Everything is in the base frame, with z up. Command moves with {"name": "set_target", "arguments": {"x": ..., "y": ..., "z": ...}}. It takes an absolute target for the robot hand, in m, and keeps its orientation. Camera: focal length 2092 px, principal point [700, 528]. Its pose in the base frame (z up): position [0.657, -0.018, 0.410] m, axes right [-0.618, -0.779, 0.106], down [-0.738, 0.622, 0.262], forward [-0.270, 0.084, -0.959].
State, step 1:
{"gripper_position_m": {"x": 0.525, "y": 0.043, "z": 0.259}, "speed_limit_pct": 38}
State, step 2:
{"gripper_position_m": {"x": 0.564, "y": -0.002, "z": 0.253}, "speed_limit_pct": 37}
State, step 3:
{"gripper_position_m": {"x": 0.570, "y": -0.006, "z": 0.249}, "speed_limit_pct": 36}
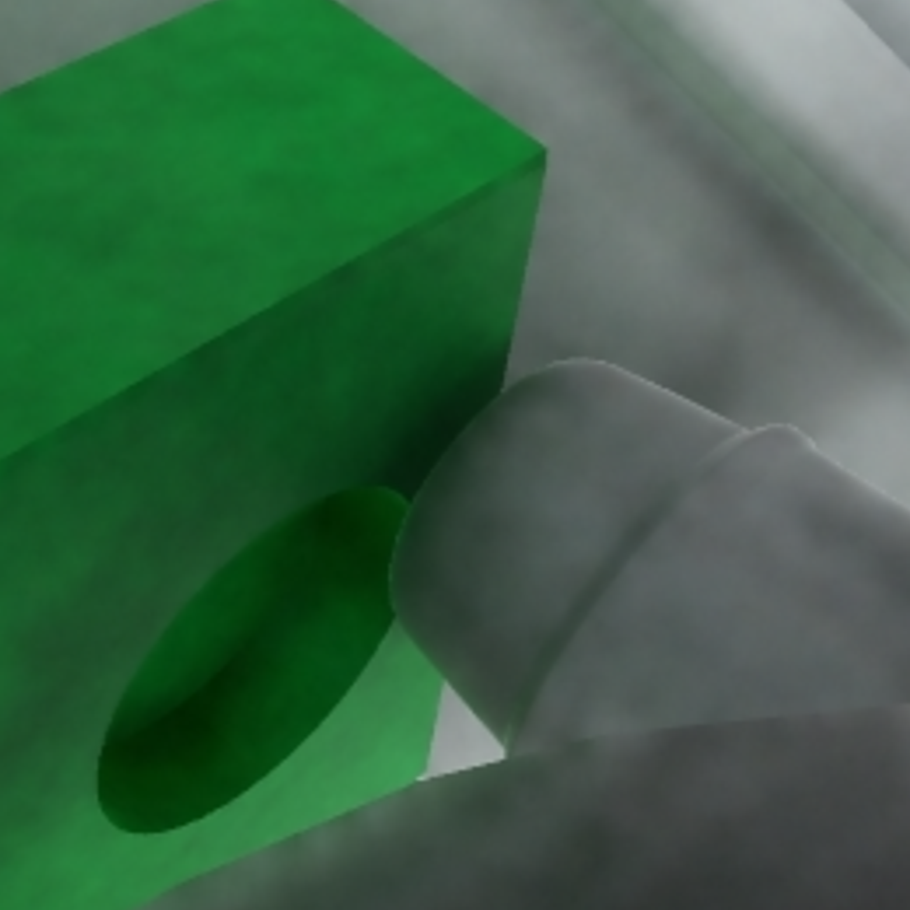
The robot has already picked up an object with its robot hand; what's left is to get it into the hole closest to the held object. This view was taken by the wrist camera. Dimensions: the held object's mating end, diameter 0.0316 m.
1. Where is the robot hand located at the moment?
{"x": 0.570, "y": -0.006, "z": 0.249}
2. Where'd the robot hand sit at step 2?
{"x": 0.564, "y": -0.002, "z": 0.253}
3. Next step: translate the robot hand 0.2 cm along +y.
{"name": "set_target", "arguments": {"x": 0.570, "y": -0.004, "z": 0.249}}
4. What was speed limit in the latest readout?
36%
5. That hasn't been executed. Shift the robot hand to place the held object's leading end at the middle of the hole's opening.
{"name": "set_target", "arguments": {"x": 0.570, "y": 0.017, "z": 0.256}}
